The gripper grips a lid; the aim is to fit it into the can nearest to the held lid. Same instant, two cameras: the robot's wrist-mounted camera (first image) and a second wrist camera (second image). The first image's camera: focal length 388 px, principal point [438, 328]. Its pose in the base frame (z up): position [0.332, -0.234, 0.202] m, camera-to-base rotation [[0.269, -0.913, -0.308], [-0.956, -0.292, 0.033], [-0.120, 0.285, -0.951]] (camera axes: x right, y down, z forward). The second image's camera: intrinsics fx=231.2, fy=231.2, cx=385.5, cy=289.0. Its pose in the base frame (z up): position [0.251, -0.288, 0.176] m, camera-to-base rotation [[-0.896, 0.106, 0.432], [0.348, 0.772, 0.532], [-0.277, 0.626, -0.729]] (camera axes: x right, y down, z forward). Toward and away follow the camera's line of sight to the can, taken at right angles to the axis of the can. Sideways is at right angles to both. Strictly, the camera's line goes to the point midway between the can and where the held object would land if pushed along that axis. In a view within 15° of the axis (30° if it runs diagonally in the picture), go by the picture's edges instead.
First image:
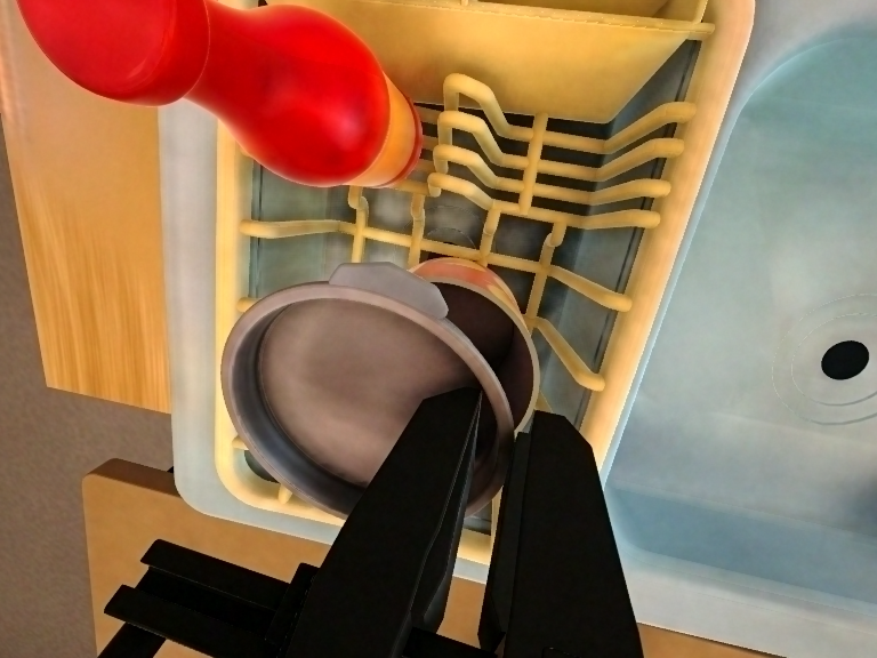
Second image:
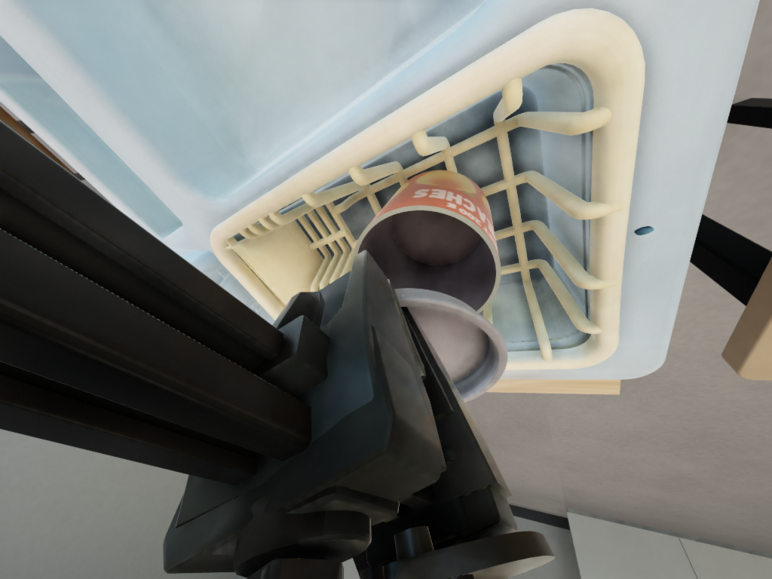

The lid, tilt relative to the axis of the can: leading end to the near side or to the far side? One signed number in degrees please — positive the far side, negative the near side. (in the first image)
-12.1
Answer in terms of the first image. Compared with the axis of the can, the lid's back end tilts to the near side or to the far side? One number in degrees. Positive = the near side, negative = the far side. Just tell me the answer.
-12.1
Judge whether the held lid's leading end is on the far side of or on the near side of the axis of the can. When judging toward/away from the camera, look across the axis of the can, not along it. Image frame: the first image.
near side
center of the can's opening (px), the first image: [433, 378]
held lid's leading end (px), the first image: [373, 403]
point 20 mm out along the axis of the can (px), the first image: [423, 410]
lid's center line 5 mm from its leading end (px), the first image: [364, 417]
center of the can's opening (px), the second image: [420, 277]
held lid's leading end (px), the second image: [407, 348]
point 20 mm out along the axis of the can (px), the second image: [412, 308]
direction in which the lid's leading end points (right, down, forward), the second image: [0.07, -0.63, 0.77]
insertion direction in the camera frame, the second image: [0.28, -0.63, 0.73]
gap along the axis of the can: 30 mm
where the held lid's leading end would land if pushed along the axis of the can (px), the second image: [420, 297]
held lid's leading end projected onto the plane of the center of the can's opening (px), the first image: [400, 358]
